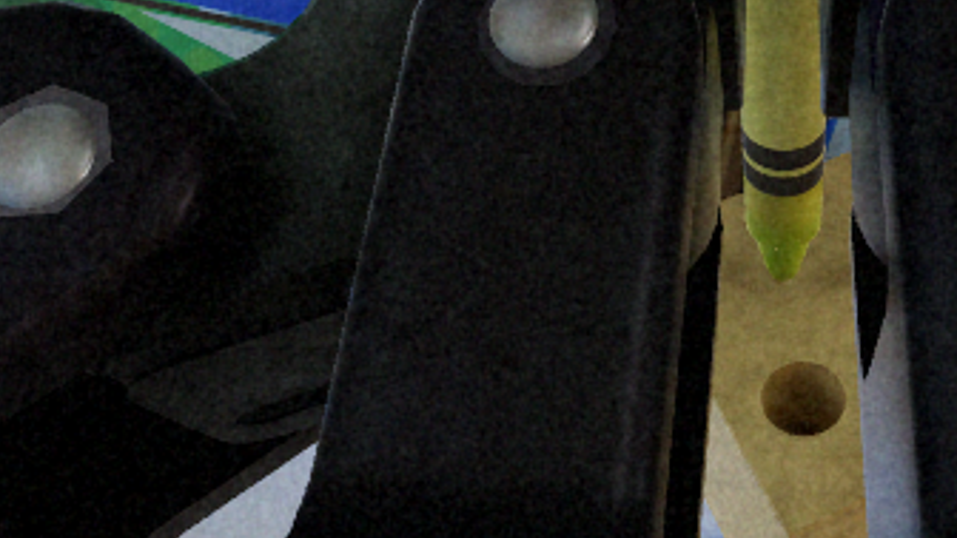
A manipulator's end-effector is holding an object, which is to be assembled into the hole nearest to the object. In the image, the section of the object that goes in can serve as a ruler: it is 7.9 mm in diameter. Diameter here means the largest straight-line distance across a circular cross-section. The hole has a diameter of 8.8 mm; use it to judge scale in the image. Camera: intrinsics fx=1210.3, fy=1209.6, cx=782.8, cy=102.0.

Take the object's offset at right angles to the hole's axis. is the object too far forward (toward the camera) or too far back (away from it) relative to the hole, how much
too far back, 14.2 mm
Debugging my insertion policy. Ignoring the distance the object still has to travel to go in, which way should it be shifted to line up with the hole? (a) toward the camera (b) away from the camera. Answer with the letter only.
a
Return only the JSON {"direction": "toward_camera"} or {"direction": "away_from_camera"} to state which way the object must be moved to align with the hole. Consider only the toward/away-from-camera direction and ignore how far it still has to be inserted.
{"direction": "toward_camera"}
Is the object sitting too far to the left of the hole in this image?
Yes
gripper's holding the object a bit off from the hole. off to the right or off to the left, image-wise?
to the left
